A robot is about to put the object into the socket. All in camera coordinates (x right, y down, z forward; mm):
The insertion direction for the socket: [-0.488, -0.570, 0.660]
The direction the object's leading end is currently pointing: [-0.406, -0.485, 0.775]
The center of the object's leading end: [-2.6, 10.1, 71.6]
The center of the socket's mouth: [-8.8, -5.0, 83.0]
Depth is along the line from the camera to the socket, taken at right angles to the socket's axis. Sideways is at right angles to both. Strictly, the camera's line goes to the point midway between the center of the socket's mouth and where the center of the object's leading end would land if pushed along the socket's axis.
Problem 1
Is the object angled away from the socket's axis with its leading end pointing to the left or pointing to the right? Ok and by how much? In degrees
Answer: right, 1.4°
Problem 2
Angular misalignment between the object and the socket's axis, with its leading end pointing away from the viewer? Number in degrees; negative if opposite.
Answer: 9.3
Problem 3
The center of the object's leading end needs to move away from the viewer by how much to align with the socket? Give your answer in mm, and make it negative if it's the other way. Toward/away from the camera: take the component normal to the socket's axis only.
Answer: -2.2
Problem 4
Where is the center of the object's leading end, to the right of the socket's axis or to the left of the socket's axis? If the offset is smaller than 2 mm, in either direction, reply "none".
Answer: left
